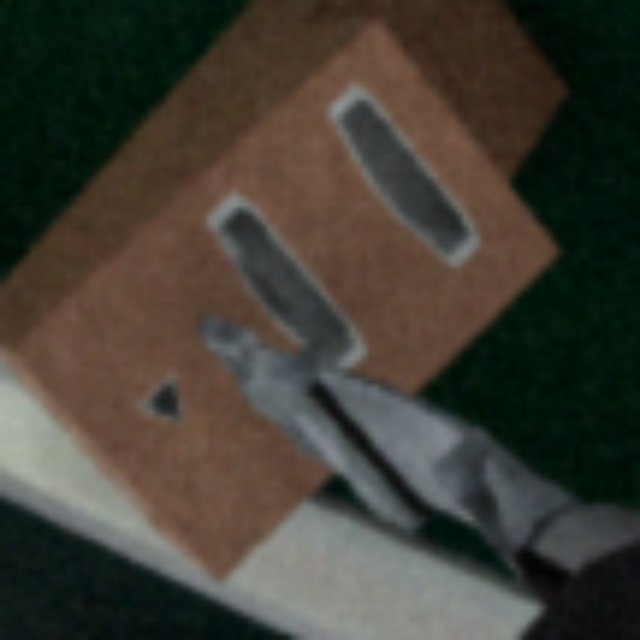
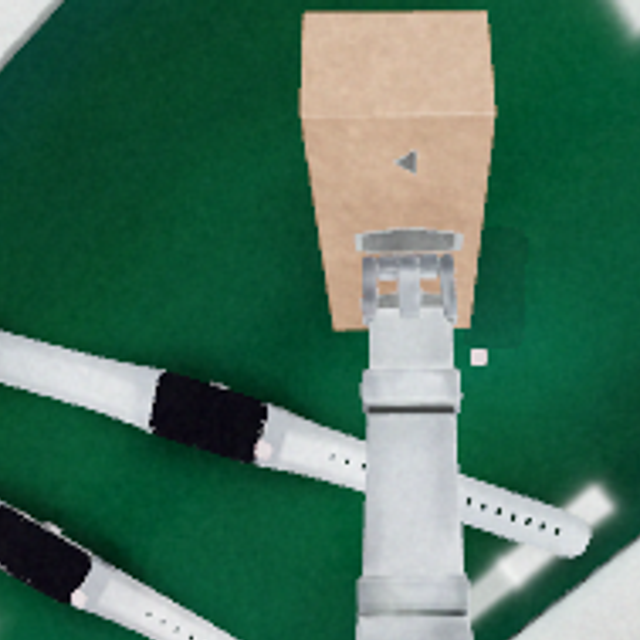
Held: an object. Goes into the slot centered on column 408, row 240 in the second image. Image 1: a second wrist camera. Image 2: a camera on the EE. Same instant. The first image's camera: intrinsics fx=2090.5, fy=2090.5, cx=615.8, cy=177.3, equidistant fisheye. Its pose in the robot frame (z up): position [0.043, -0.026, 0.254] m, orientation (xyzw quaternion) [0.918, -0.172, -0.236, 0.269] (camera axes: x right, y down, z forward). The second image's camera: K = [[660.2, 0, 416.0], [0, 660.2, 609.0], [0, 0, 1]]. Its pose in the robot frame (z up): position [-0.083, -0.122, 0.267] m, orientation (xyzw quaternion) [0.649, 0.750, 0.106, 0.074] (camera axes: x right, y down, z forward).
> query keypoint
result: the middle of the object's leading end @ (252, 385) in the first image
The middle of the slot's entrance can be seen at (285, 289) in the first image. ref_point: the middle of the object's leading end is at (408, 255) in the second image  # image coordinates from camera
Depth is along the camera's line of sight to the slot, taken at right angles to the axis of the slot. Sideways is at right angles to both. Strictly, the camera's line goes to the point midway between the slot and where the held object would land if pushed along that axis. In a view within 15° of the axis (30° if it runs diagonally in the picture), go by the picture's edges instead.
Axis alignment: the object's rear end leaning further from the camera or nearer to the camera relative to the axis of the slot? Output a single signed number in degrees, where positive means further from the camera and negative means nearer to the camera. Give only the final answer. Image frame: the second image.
0
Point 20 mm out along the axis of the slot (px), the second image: (410, 304)
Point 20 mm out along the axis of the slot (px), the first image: (337, 304)
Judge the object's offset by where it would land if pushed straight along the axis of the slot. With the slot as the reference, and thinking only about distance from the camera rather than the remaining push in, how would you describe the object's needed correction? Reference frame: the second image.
Further from the camera
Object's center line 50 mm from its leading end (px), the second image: (406, 451)
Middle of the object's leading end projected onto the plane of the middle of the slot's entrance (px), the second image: (406, 191)
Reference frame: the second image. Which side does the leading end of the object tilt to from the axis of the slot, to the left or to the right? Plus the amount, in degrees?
Right, 2°
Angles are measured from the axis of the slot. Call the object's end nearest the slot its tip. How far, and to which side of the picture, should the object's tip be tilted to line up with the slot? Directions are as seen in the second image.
2° to the left
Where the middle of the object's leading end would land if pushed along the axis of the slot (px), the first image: (208, 365)
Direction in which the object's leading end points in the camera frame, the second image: [0.00, -0.95, 0.31]
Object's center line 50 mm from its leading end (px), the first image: (414, 469)
